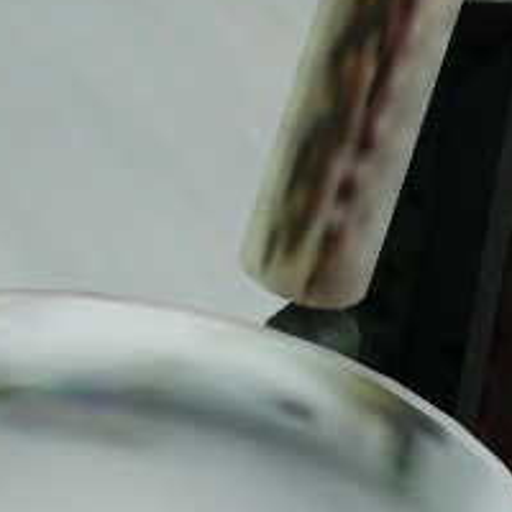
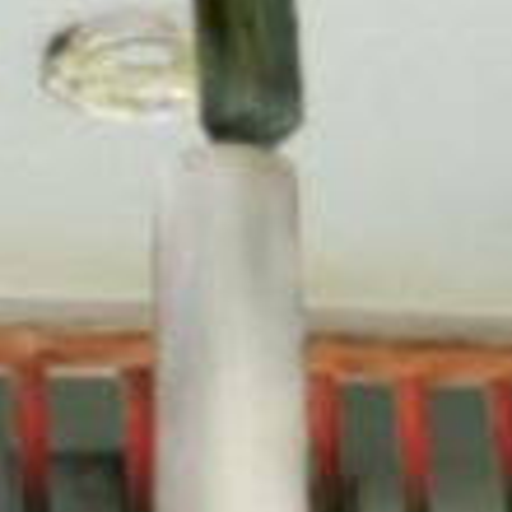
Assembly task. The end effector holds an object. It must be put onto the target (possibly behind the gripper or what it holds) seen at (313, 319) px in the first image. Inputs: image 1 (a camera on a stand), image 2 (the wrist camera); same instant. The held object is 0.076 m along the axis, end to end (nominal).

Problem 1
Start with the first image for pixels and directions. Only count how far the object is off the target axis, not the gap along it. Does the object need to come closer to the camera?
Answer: Yes.
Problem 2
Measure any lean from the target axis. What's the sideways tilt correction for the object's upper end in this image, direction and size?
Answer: Left, 8°
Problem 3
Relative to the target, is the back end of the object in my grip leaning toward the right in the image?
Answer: Yes
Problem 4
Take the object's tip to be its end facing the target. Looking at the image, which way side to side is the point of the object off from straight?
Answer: Left
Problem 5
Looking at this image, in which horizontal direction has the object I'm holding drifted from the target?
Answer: To the left.
